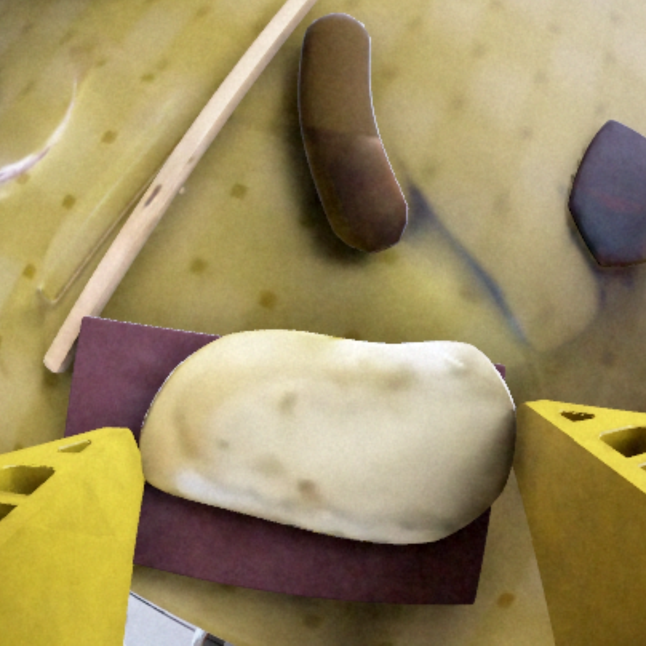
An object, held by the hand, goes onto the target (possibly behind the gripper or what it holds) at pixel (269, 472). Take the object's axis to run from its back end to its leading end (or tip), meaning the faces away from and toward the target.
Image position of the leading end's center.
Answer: (327, 438)
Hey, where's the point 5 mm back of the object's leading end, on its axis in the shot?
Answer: (328, 444)
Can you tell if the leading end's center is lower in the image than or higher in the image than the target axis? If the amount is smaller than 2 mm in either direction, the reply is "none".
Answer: higher
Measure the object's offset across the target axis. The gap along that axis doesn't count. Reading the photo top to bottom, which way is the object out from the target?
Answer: Toward the top
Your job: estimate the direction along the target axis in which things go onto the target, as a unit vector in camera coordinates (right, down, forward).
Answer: [0.05, 0.27, 0.96]
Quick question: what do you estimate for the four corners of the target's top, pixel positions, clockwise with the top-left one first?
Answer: (80, 312), (508, 363), (476, 607), (51, 541)
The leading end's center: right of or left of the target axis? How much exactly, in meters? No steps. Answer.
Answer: right, 0.012 m
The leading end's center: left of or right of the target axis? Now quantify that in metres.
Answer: right, 0.012 m
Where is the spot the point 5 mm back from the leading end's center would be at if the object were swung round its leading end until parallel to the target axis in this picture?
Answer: (327, 441)
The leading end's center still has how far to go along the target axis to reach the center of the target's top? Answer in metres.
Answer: Can't tell exactly from nearly end-on: roughly 0.000 to 0.010 m. A side view would help.
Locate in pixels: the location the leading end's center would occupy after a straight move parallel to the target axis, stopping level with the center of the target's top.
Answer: (327, 436)
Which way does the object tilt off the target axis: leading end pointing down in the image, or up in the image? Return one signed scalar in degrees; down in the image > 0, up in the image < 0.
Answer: -8
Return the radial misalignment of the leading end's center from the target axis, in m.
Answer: 0.015 m
